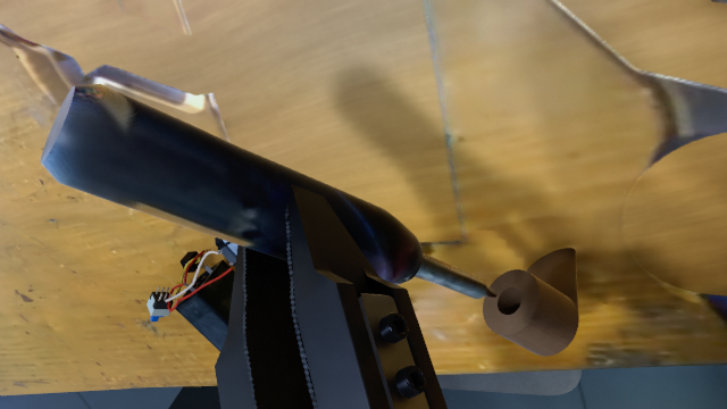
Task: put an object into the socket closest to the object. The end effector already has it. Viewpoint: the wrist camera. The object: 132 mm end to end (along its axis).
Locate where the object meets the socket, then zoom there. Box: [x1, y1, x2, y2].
[410, 200, 540, 330]
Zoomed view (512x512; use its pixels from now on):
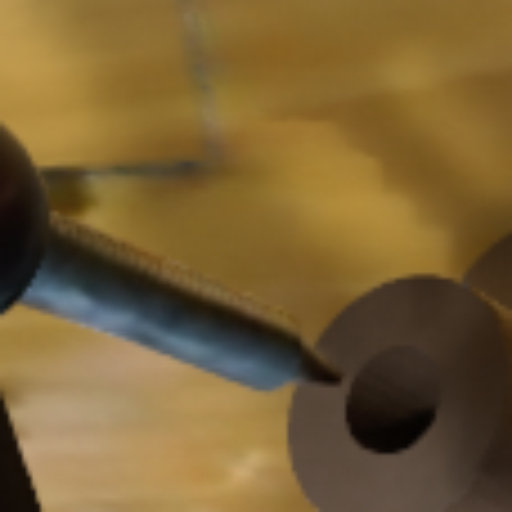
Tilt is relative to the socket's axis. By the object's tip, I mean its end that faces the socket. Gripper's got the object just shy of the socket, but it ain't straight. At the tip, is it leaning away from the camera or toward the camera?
Away
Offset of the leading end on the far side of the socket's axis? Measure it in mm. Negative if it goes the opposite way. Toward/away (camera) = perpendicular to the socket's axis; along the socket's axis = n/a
3.9
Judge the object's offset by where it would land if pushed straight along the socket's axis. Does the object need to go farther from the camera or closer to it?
Closer to the camera, by 3.9 mm.
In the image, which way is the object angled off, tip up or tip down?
Tip up
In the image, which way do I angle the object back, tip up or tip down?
Tip down
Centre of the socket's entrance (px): [392, 399]
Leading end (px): [340, 378]
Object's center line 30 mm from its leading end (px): [79, 275]
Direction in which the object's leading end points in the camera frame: [0.76, 0.34, 0.55]
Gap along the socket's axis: 2.2 mm
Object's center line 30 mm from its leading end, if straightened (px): [79, 229]
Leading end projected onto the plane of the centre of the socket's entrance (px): [357, 388]
